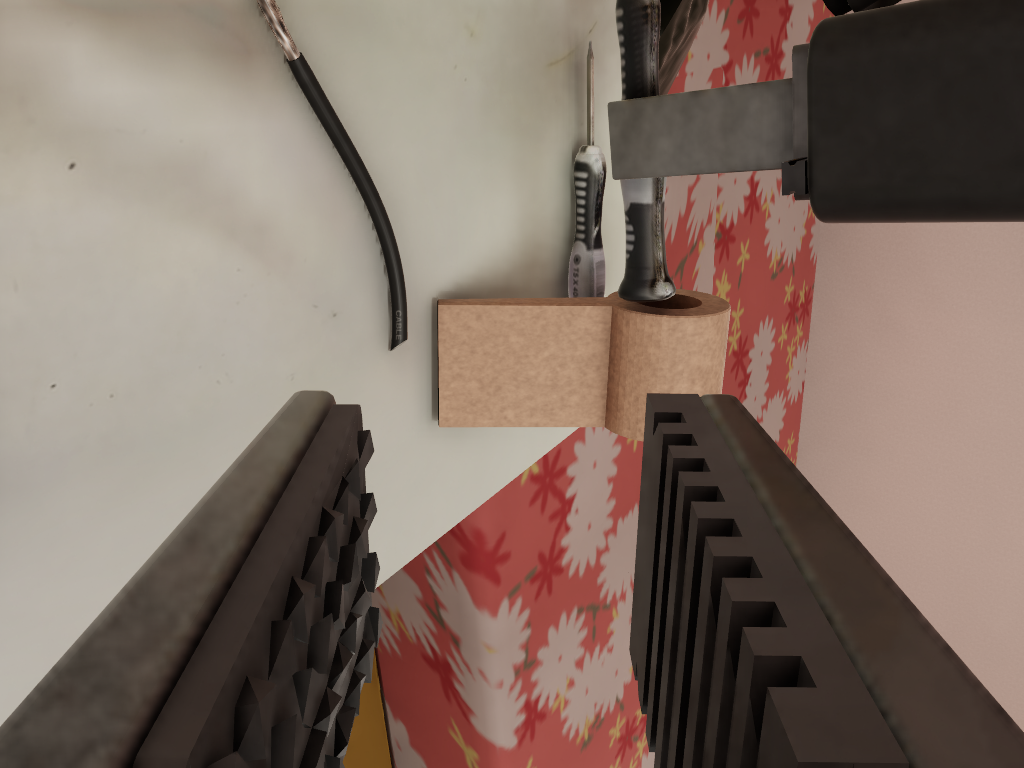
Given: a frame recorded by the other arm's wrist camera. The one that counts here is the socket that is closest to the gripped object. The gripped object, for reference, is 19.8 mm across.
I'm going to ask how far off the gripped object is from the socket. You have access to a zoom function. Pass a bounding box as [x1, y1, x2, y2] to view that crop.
[530, 160, 730, 360]
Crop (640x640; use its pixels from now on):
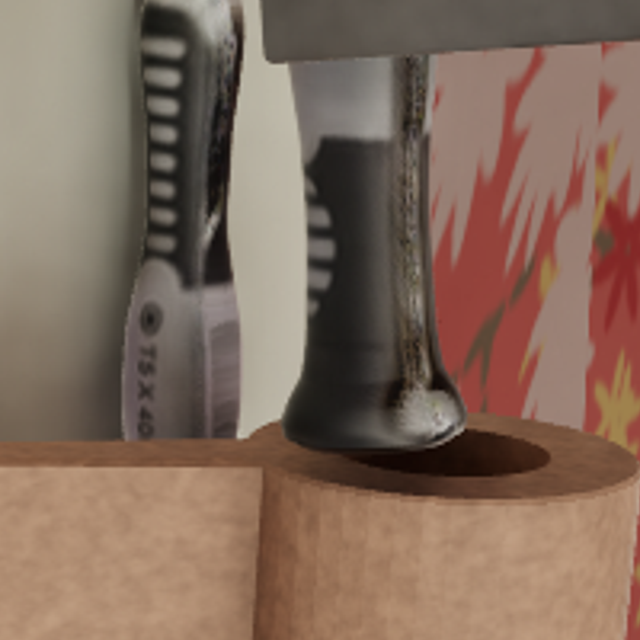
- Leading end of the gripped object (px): [374, 442]
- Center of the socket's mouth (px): [440, 450]
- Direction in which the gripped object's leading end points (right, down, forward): [0.08, 0.96, 0.28]
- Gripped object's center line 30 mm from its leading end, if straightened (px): [395, 158]
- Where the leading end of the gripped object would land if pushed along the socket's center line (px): [372, 475]

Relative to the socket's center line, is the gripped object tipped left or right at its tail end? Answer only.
Left

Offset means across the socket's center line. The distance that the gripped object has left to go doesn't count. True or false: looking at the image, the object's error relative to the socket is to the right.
False

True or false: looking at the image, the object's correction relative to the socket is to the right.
True

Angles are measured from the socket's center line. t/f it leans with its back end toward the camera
false

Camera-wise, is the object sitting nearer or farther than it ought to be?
nearer

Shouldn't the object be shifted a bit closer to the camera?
No
